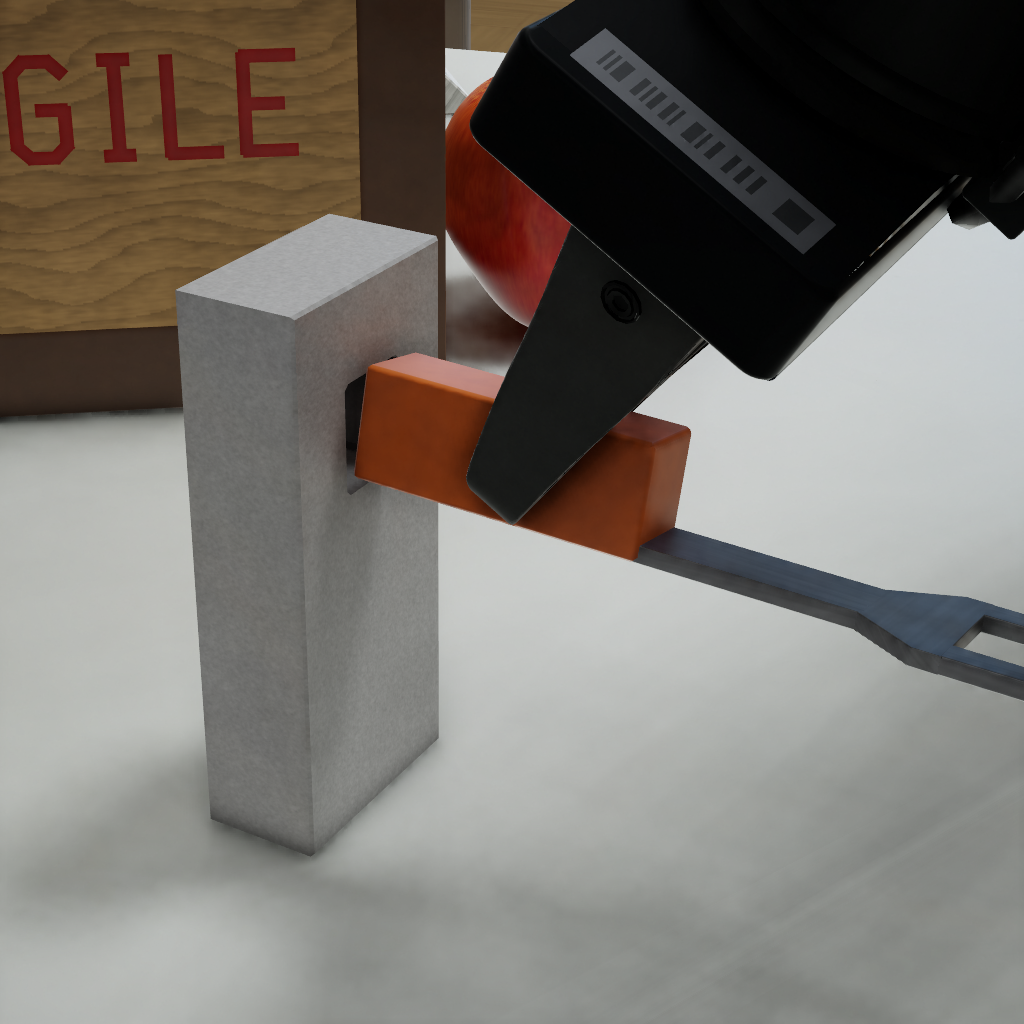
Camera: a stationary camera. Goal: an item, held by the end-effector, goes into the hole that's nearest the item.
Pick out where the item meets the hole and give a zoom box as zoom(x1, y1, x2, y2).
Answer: zoom(260, 60, 820, 620)
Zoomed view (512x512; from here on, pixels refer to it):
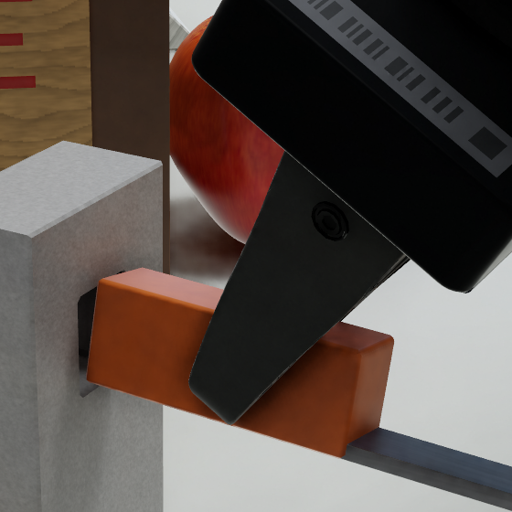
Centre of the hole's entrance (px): (103, 333)
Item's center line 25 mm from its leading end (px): (229, 357)
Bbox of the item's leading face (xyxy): [82, 265, 140, 382]
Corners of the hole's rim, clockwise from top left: (77, 298), (126, 267), (127, 366), (79, 400)
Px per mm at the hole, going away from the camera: 2.7
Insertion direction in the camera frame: [-0.87, -0.24, 0.43]
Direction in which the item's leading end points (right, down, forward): [-0.87, -0.27, 0.41]
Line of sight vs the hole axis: 60 degrees
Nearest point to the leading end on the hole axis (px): (113, 336)
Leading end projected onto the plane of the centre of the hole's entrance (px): (101, 320)
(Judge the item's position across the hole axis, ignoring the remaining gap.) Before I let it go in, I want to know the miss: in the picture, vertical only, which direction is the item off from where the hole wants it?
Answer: Up
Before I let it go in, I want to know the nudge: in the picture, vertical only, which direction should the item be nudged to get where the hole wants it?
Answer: Down
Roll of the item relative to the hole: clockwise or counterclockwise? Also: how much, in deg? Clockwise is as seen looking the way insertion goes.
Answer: Clockwise, 12 degrees
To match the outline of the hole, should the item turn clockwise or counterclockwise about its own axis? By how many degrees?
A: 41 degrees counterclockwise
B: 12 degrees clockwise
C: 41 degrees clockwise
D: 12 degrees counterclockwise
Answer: D
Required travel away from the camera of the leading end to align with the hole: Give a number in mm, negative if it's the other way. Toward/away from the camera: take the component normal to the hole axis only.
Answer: 2
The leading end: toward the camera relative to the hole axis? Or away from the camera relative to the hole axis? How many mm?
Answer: Toward, 2 mm
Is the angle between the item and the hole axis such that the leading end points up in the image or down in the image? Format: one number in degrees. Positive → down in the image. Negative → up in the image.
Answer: -1
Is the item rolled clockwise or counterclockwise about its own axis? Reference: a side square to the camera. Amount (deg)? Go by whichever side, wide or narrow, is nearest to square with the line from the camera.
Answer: Counterclockwise, 18 degrees
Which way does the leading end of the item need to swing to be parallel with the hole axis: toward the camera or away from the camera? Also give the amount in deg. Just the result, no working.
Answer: Away, 1 degree
